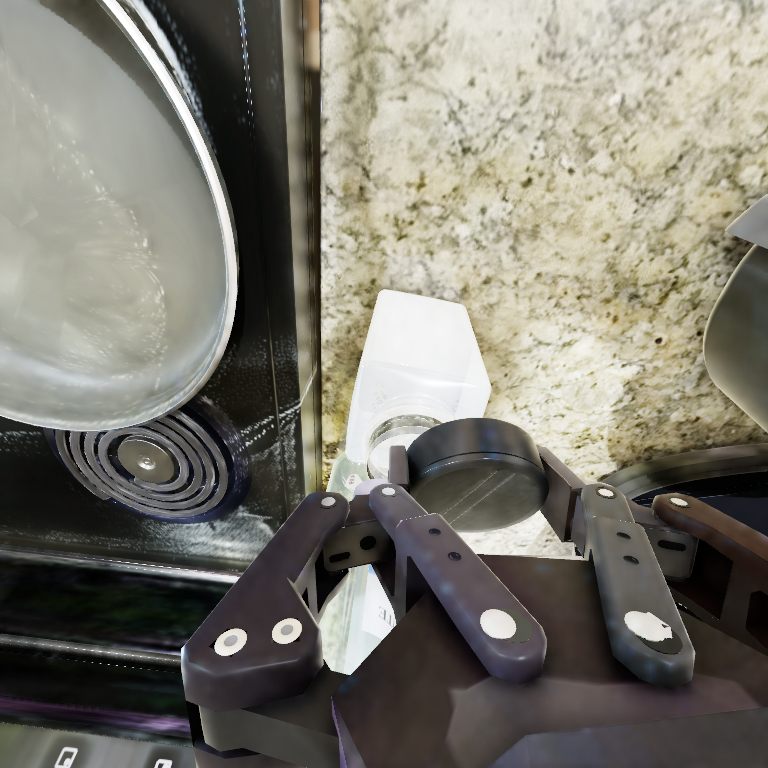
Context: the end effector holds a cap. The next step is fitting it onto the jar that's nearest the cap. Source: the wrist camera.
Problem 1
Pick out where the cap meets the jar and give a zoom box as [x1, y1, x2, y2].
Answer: [360, 290, 700, 630]
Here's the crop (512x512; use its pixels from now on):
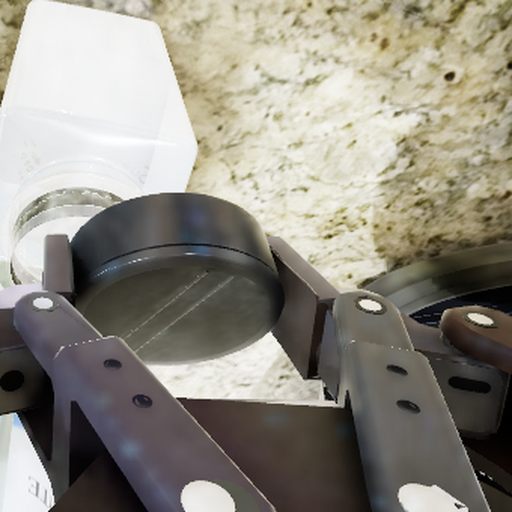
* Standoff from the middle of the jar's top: 16.6 mm
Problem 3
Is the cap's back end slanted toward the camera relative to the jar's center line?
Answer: No
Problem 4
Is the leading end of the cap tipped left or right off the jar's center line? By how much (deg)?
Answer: Left, 1°
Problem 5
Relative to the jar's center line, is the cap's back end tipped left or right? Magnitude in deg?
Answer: Right, 1°
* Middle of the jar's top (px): [79, 271]
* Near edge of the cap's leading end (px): [165, 190]
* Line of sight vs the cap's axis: 55°
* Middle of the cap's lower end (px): [163, 255]
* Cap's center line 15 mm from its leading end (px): [172, 303]
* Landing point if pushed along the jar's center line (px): [157, 218]
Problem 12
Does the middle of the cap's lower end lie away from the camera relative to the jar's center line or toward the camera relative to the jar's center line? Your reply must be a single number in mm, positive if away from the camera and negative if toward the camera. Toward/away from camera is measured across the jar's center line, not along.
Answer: -20.4
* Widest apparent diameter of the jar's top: 149 px
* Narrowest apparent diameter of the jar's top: 109 px
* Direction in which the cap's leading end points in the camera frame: [0.02, -0.69, 0.73]
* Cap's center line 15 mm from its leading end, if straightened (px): [170, 296]
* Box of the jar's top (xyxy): [5, 213, 154, 322]
